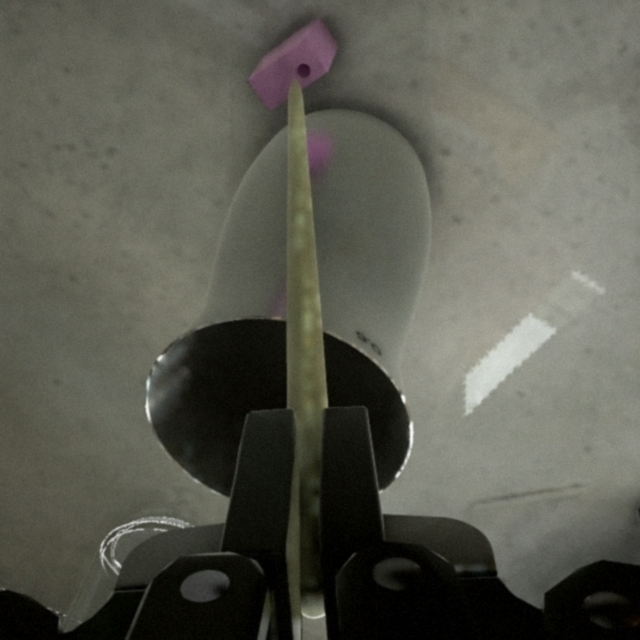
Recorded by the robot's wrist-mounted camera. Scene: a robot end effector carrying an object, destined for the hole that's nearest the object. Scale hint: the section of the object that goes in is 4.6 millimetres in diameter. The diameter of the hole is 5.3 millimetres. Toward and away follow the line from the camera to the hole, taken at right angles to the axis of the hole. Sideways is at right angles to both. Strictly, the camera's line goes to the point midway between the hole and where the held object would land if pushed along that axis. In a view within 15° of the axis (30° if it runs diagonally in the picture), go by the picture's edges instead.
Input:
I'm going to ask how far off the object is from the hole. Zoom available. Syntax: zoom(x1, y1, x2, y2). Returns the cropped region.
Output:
zoom(240, 30, 340, 130)
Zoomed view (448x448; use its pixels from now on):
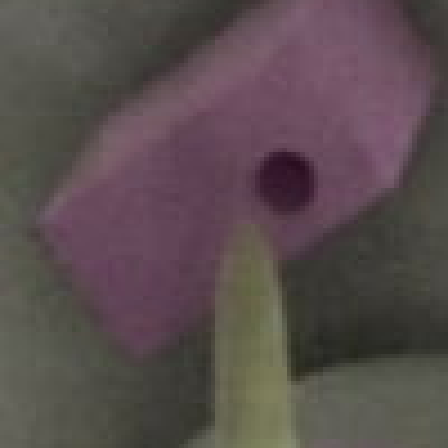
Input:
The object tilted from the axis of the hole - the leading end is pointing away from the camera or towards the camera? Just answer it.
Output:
away
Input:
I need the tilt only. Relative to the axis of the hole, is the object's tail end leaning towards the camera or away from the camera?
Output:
towards
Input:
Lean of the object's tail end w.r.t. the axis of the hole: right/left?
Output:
right
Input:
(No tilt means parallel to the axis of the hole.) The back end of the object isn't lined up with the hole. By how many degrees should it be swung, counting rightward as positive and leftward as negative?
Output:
-9°
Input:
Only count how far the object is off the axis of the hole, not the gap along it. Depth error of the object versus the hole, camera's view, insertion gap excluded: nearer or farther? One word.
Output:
farther
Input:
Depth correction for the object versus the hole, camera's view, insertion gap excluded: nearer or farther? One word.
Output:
nearer
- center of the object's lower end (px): (246, 233)
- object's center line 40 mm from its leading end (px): (253, 397)
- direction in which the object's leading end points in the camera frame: [-0.04, -0.57, 0.82]
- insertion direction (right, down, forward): [0.15, -0.59, 0.79]
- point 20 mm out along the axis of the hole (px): (244, 262)
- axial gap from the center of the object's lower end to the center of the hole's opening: 6.1 mm
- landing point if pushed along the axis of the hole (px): (258, 209)
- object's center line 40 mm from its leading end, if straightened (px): (154, 410)
